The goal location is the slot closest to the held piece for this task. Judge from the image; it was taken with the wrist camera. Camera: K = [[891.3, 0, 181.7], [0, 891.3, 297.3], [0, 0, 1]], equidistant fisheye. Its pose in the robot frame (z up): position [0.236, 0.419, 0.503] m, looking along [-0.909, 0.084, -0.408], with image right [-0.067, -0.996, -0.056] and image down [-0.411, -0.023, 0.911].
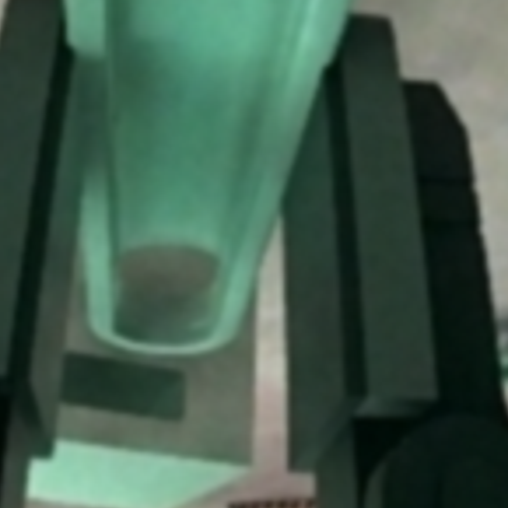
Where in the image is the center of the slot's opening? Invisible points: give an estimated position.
(123, 386)
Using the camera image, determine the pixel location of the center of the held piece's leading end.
(162, 329)
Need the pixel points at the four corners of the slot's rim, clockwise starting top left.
(63, 349), (186, 371), (183, 422), (57, 402)
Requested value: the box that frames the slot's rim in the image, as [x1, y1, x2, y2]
[57, 349, 186, 422]
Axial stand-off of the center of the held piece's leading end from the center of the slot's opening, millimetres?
20.3 mm
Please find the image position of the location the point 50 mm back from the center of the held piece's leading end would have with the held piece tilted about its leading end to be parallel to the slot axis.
(312, 163)
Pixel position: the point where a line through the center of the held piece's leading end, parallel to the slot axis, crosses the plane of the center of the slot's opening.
(125, 369)
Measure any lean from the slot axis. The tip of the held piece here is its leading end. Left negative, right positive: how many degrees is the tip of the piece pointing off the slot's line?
15°
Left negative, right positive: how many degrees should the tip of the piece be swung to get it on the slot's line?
-15°
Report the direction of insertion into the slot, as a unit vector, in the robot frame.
[-0.92, 0.39, 0.00]
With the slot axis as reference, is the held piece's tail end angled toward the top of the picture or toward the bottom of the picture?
up
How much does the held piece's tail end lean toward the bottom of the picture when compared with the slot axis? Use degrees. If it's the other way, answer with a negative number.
-2
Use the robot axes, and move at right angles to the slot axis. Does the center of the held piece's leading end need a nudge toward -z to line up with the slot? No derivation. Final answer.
no
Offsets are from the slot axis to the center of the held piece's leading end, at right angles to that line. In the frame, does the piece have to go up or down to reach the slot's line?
It has to go down in the frame.
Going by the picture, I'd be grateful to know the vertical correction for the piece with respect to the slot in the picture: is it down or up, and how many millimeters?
Down, 3.1 mm
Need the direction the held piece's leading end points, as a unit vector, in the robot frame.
[-0.99, 0.13, 0.01]
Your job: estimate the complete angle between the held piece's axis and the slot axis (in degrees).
15°
